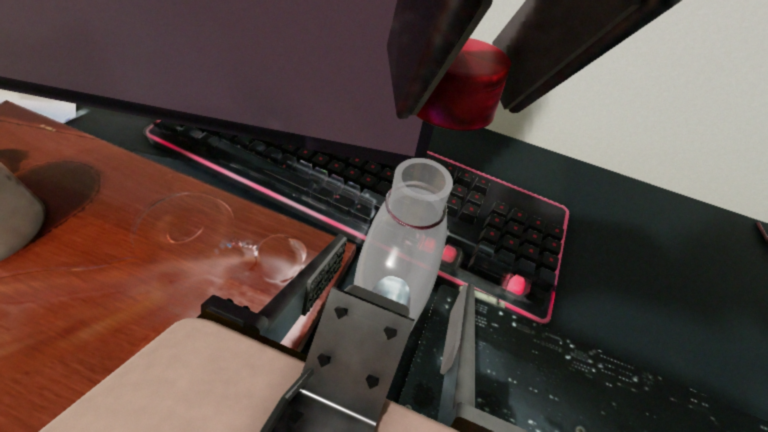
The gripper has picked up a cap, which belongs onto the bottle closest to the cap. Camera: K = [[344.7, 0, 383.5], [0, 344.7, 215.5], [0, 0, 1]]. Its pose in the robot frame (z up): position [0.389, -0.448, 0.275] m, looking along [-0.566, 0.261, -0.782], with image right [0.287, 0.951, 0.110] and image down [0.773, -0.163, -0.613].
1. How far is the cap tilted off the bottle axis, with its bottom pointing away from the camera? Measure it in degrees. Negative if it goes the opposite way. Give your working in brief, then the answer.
If it were straight, the cap would be seen about 58° from end-on
It's seen about 62° from end-on
Its tail end leans 62 - 58 = 4° farther from the camera, so its bottom points closer to the camera
Answer: -4

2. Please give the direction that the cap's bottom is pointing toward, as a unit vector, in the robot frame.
[0.08, 0.02, -1.00]

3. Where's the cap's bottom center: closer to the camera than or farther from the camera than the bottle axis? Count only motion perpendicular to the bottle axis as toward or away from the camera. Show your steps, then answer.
Bottom at (451, 106), bottle at (423, 178)
Gap along the axis ≈ 34.8 mm
Pushed straight on, it lands at (430, 176)
Its miss has a component of 3.3 px farther from the camera
Scale that way ≈ 1.64 px/mm
Offset = 3.3 / 1.64 = 2.0 mm
Answer: Farther

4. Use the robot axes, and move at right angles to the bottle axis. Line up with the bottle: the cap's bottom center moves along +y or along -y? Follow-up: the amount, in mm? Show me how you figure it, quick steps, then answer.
Move right ≈ -2.4 mm, along [0.54, 0.84, 0.00]
Move farther from the camera ≈ -2.0 mm, along [-0.84, 0.54, 0.00]
y: -2.4 × 0.84 + -2.0 × 0.54 = -3.1 mm
Answer: -y, 3.1 mm

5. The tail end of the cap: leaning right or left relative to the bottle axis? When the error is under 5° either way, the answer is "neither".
neither

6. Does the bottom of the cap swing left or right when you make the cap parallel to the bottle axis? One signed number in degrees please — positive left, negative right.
4

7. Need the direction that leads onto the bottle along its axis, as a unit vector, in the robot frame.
[0.00, 0.00, -1.00]

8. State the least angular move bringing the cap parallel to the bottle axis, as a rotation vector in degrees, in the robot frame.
[-1, 5, 0]

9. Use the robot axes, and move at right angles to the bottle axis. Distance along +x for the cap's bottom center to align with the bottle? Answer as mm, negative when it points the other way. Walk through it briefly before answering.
Move right ≈ -2.4 mm, along [0.54, 0.84, 0.00]
Move farther from the camera ≈ -2.0 mm, along [-0.84, 0.54, 0.00]
x: -2.4 × 0.54 + -2.0 × -0.84 = 0.4 mm
Answer: 0.4
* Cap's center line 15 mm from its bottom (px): (461, 62)
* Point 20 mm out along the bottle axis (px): (434, 141)
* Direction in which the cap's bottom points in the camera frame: [-0.07, 0.67, 0.74]
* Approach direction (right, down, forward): [-0.11, 0.61, 0.78]
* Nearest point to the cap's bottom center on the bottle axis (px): (444, 107)
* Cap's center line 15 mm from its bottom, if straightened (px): (464, 64)
